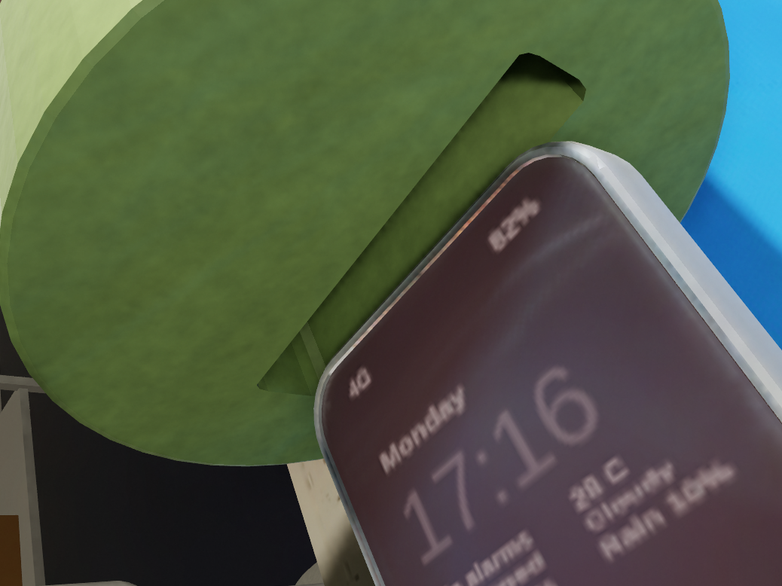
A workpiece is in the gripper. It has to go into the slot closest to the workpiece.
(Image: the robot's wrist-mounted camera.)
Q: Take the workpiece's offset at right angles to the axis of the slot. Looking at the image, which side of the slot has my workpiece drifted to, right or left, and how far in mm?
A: Right, 2 mm

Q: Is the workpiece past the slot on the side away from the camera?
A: Yes

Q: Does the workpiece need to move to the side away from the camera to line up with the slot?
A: No

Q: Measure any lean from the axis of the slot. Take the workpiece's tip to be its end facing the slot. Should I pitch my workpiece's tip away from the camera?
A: Yes.

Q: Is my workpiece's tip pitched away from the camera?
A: No.

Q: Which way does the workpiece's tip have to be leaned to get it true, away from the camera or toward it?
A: Away

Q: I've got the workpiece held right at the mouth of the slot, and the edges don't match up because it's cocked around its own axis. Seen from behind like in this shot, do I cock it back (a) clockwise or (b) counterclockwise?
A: a
